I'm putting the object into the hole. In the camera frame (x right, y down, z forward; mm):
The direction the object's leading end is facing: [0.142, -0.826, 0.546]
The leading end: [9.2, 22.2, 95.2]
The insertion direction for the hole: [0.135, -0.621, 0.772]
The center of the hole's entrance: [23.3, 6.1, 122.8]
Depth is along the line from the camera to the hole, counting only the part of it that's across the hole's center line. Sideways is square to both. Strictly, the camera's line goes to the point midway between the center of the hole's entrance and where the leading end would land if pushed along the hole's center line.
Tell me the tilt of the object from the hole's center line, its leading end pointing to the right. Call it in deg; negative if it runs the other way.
2
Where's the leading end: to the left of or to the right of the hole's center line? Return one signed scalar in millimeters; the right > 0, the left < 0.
-9
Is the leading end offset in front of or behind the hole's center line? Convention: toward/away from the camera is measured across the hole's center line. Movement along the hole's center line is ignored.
in front
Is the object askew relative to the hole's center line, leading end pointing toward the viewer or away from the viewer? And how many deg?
17 deg toward
